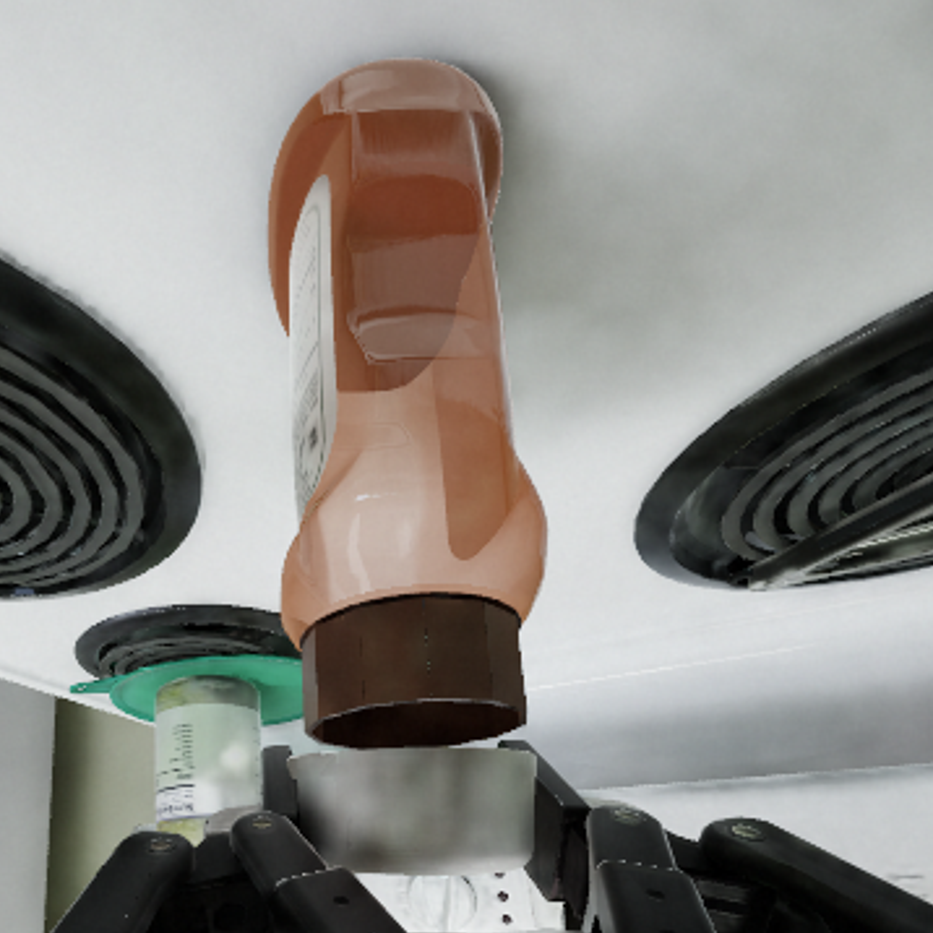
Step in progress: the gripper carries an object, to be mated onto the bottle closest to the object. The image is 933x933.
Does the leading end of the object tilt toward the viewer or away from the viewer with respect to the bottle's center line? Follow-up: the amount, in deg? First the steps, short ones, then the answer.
If it were straight, the object would be seen about 79° from end-on
It's seen about 86° from end-on
Its tail end leans 86 - 79 = 7° away from the viewer, so its leading end points toward the viewer
Answer: toward, 7°

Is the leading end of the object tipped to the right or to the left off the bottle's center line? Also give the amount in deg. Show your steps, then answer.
Leading end at (406, 757)
20 mm back along its center line: (408, 847)
If it were straight, that would be at (411, 847)
The difference has a component of 3.3 px to the left
At about 4.64 px/mm, that's 3.3 / 4.64 = 0.7 mm
Its tail end leans asin(0.7 / 20) = 2° that way, so its leading end points to the right
Answer: right, 2°

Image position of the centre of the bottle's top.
(413, 729)

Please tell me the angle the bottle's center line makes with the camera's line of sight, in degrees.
77°

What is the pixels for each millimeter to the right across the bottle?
4.7

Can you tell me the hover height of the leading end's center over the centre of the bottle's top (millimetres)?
5.2 mm

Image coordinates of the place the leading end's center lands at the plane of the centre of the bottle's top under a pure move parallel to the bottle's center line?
(404, 735)
